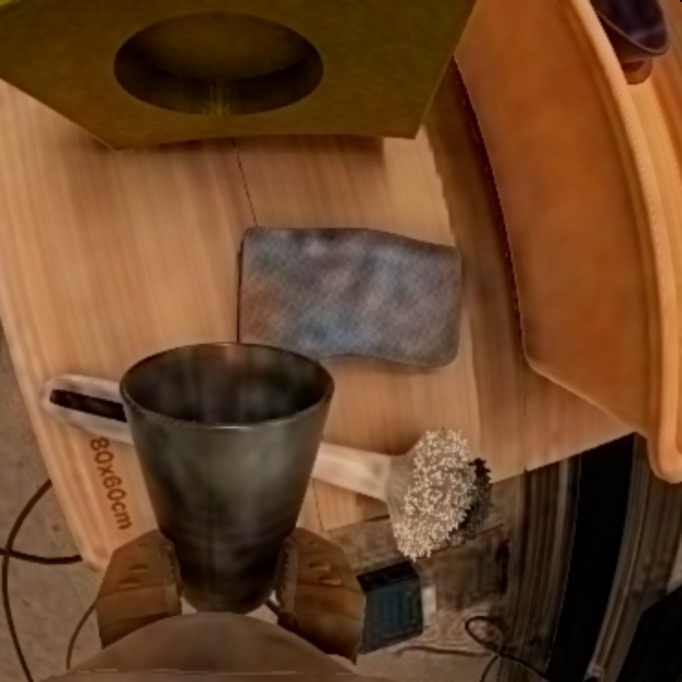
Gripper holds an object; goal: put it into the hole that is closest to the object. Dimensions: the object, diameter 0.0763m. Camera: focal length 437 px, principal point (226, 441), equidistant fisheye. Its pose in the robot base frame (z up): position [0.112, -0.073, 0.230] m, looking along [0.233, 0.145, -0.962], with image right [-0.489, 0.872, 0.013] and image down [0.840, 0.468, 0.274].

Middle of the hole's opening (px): (218, 73)
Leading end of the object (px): (226, 374)
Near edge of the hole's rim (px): (217, 11)
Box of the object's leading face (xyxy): [118, 341, 335, 426]
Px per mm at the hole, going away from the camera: 1.3
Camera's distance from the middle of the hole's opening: 17.8 cm
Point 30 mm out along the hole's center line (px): (216, 140)
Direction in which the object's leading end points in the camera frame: [0.00, -0.86, -0.50]
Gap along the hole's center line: 114.4 mm
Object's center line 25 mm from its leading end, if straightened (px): (225, 443)
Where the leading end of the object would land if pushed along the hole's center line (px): (230, 73)
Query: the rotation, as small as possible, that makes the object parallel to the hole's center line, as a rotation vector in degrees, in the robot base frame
[7, -13, -1]
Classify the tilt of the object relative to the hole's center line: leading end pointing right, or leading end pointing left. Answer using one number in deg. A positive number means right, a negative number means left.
-0.9
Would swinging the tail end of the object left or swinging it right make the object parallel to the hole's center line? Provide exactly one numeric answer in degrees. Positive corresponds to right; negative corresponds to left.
-0.9
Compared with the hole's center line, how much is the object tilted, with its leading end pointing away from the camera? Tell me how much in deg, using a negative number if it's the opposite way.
-14.3
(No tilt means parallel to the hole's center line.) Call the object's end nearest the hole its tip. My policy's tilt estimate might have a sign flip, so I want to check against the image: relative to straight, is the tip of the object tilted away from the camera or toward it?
The tip is tilted toward the camera.
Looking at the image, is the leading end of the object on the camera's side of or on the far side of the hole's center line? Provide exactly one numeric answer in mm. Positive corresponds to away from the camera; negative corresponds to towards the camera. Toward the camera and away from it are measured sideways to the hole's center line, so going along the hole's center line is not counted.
+0.3
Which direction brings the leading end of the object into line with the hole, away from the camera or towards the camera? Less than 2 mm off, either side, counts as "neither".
neither
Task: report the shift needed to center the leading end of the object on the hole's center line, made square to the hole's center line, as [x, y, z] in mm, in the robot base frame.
[2.2, -4.0, 0.3]
